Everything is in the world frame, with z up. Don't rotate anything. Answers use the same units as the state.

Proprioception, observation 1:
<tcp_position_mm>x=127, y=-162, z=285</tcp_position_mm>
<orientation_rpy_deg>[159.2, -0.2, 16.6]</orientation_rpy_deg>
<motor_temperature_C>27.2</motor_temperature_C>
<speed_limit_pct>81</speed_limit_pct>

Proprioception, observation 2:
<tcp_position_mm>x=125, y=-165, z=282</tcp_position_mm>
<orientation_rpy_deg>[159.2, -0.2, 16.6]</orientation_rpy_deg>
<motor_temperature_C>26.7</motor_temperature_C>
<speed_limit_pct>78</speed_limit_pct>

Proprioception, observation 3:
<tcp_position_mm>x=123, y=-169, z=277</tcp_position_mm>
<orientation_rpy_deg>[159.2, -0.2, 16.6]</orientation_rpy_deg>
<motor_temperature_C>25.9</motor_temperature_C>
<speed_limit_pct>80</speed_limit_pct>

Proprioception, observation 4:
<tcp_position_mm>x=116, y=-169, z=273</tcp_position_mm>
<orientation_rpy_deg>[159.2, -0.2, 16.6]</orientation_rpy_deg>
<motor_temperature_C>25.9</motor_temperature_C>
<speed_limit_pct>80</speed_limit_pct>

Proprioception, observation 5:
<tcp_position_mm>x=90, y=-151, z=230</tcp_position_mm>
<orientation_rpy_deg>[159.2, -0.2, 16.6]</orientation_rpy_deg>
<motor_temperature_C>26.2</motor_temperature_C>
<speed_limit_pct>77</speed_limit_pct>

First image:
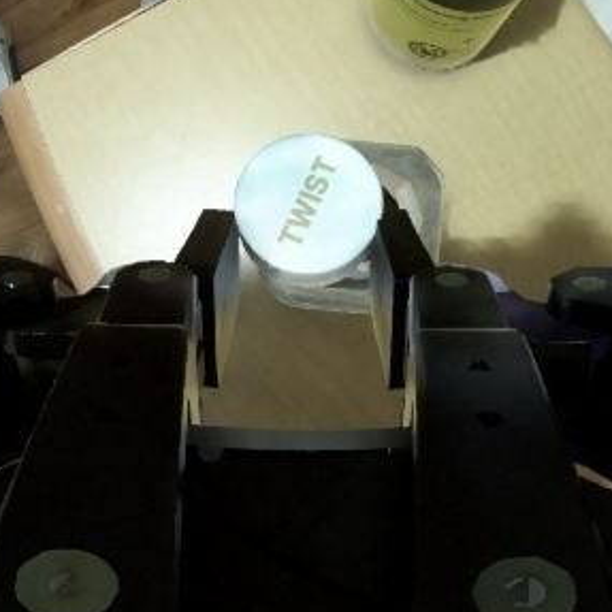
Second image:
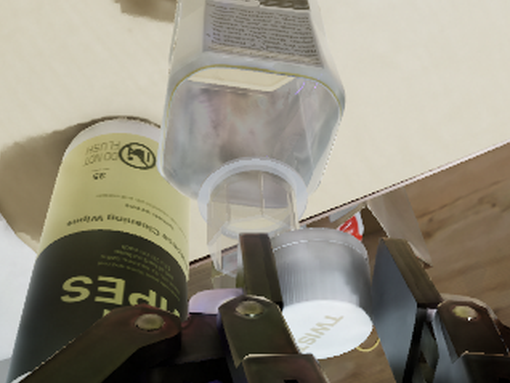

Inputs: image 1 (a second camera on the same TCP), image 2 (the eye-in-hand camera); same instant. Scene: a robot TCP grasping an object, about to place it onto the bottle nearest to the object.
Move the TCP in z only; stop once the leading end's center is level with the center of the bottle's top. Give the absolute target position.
x=90, y=-151, z=224
